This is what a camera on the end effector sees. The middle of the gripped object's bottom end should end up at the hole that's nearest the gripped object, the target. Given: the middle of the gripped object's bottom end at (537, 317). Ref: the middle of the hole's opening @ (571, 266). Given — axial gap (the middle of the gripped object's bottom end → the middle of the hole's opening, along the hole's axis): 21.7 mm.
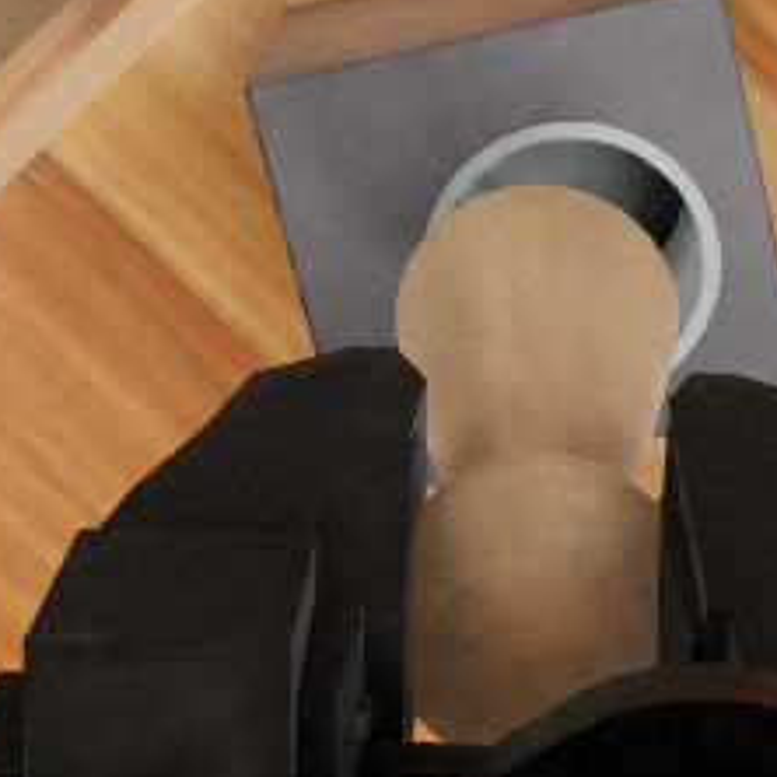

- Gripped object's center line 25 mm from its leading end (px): (538, 441)
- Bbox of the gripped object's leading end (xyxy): [397, 184, 677, 446]
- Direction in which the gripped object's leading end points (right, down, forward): [0.03, -0.29, 0.96]
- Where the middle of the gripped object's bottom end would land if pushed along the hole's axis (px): (535, 243)
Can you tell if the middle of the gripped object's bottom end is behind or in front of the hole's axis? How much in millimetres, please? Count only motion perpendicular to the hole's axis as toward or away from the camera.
2.4 mm in front
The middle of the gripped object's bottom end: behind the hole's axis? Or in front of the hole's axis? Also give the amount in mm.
2.4 mm in front
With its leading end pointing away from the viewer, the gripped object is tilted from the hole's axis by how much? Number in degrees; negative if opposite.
-2.9
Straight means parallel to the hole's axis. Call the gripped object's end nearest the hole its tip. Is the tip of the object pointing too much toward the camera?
Yes
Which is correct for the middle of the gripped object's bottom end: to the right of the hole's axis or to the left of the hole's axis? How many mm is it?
3.2 mm left
